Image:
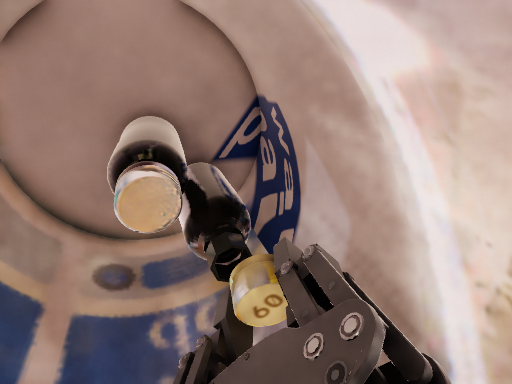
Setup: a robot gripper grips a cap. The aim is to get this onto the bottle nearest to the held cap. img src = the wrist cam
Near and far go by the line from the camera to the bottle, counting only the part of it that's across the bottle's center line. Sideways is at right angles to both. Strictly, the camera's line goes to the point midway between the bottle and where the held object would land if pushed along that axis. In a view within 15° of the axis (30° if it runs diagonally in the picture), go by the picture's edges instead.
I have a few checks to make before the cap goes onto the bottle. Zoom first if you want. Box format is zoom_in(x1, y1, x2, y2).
zoom_in(170, 200, 310, 340)
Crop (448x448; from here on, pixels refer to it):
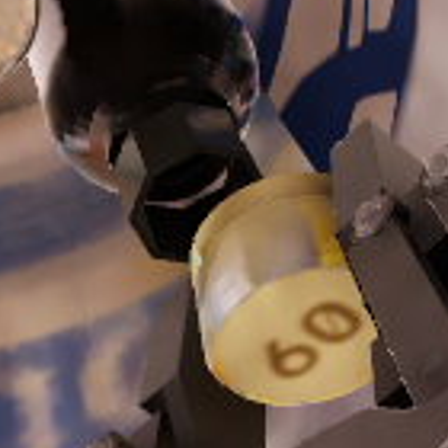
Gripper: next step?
Tilt the cap's back end 11.6 deg right and 2.2 deg closer to the camera, pivoting on its leading end. Shift the cap 9 mm left and 3 mm farther from the camera. Then push it straight on.
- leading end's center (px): [291, 245]
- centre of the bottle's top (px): [200, 206]
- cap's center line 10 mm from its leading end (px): [303, 300]
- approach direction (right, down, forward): [-0.31, -0.37, 0.87]
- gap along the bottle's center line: 21 mm
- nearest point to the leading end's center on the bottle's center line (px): [239, 293]
